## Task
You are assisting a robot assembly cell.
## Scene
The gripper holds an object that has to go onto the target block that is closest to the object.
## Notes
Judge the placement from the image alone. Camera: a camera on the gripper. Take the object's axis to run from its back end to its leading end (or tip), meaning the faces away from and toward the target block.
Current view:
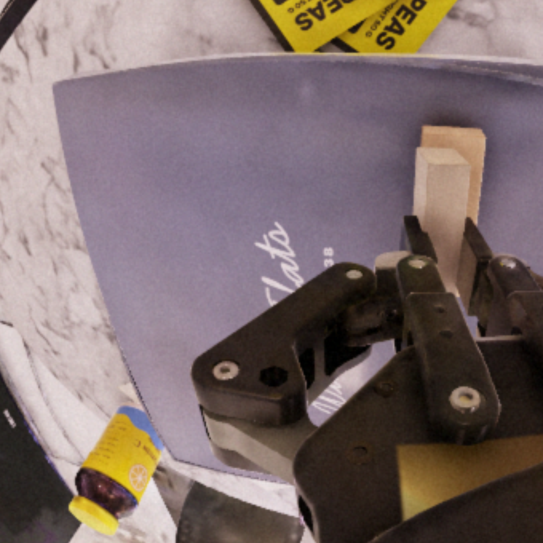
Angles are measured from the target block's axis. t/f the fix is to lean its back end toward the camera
false
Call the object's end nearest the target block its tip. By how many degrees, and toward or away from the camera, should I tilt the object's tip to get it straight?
2 degrees, toward the camera.
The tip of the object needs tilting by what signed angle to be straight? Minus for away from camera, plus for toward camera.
+2°
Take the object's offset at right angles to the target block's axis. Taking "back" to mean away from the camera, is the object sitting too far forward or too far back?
too far back
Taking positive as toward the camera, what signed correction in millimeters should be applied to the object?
+2 mm
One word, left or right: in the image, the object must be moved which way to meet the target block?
right
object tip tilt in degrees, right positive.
-8
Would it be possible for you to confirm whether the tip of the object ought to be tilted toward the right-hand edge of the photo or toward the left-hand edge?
It ought to be tilted toward the right-hand edge.
